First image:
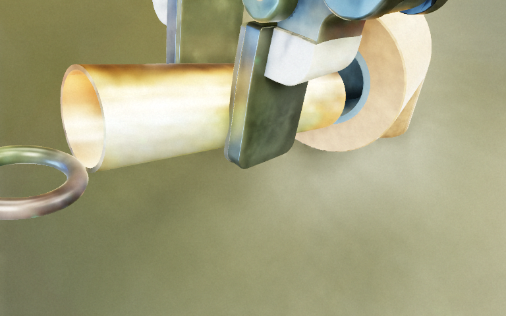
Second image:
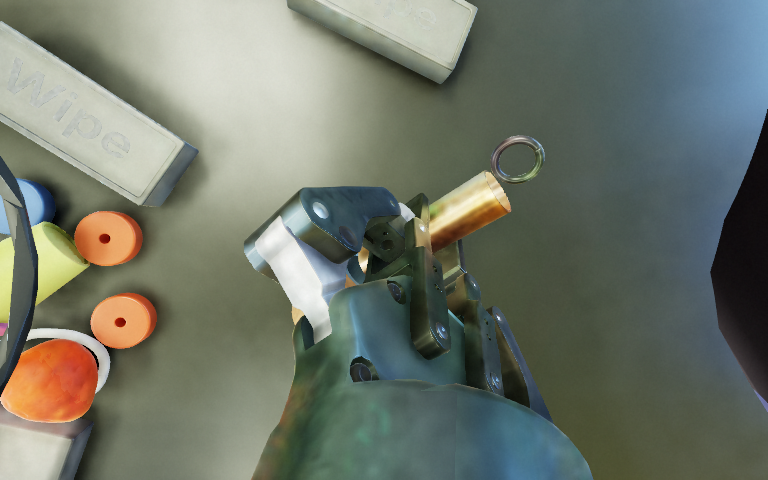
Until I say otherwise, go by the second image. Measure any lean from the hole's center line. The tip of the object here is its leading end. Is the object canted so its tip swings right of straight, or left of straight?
Left
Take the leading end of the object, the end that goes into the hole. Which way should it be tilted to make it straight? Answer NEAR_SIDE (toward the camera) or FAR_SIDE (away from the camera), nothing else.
NEAR_SIDE
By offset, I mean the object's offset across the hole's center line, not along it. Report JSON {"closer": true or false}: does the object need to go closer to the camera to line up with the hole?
{"closer": true}
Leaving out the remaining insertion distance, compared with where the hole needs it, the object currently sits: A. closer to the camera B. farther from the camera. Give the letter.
B
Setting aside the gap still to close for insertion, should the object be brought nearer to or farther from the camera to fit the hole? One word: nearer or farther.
nearer
